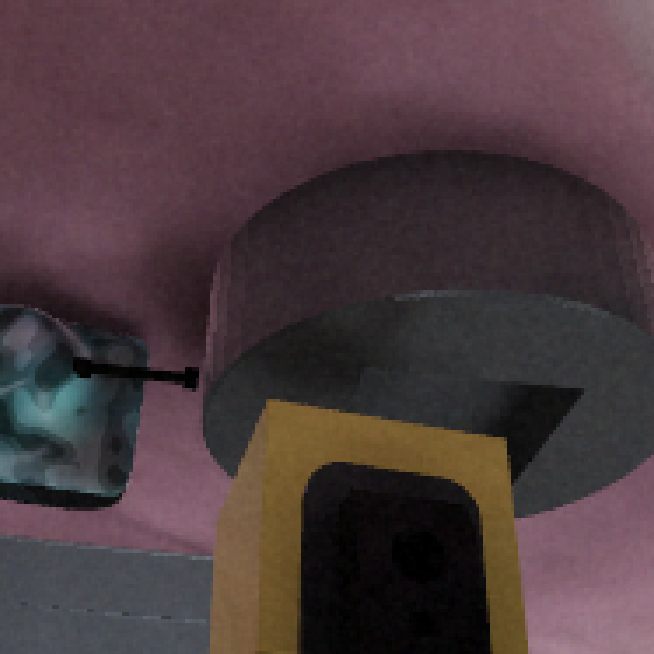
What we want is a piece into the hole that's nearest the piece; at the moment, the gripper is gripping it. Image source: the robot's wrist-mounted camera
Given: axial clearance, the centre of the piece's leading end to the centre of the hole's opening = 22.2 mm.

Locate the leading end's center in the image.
(351, 482)

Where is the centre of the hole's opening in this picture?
(444, 437)

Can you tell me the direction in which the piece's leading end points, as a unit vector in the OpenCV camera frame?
[-0.05, -0.77, 0.64]

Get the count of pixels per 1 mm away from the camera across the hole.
2.7

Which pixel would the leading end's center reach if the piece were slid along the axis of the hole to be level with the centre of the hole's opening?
(349, 351)

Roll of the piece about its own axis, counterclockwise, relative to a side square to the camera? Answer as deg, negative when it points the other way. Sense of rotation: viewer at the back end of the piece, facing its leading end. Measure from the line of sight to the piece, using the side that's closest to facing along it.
-18

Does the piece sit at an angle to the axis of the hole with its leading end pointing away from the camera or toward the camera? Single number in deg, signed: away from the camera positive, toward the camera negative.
4

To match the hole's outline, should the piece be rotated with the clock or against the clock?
against

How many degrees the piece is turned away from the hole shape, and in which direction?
6° clockwise

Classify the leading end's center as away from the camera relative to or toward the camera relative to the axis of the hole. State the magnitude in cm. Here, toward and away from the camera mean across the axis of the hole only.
Toward, 2.90 cm

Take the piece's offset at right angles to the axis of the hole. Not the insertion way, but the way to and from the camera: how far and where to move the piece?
29.0 mm farther from the camera

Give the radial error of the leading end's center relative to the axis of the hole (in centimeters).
3.27 cm
